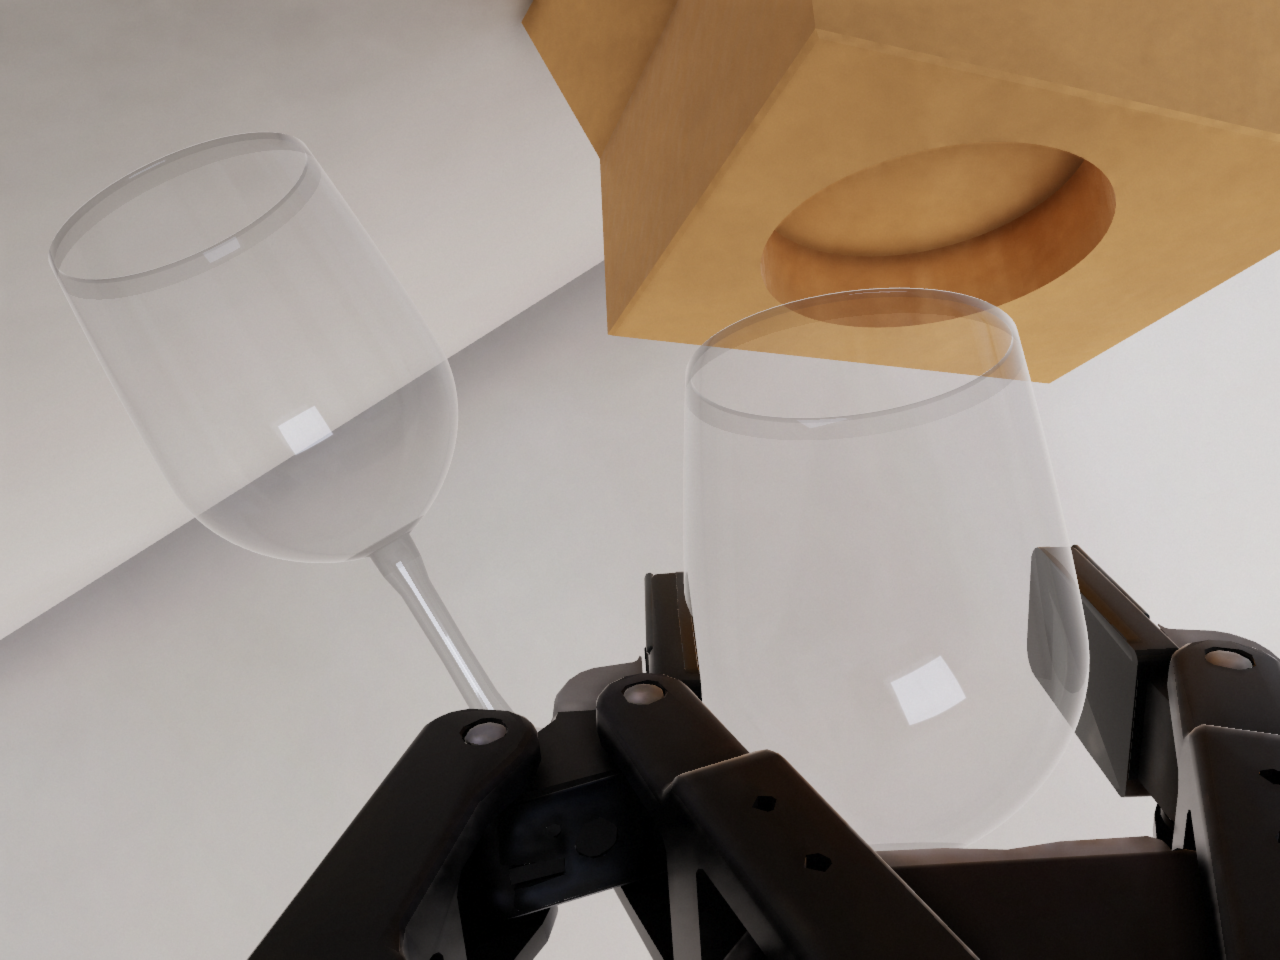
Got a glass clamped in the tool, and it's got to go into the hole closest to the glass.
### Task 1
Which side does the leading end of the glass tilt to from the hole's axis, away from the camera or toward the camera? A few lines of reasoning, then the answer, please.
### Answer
If it were straight, the glass would be seen about 66° from end-on
It's seen about 68° from end-on
Its tail end leans 68 - 66 = 2° away from the camera, so its leading end points toward the camera
Final answer: toward

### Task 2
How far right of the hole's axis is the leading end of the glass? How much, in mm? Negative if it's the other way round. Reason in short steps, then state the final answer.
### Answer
Leading end at [846, 361], hole at [931, 249]
Gap along the axis ≈ 17.6 mm
Pushed straight in, it lands at [834, 265]
Its miss has a component of 97.7 px left
Scale that way ≈ 6.3 px/mm
Offset = 97.7 / 6.3 = 15.5 mm
Final answer: -15.5

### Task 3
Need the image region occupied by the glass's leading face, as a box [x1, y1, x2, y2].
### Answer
[684, 285, 1017, 418]

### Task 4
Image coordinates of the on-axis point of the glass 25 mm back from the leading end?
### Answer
[863, 512]

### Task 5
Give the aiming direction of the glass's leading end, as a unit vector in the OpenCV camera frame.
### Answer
[-0.05, -0.96, 0.29]

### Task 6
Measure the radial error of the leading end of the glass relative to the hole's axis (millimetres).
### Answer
15.5 mm
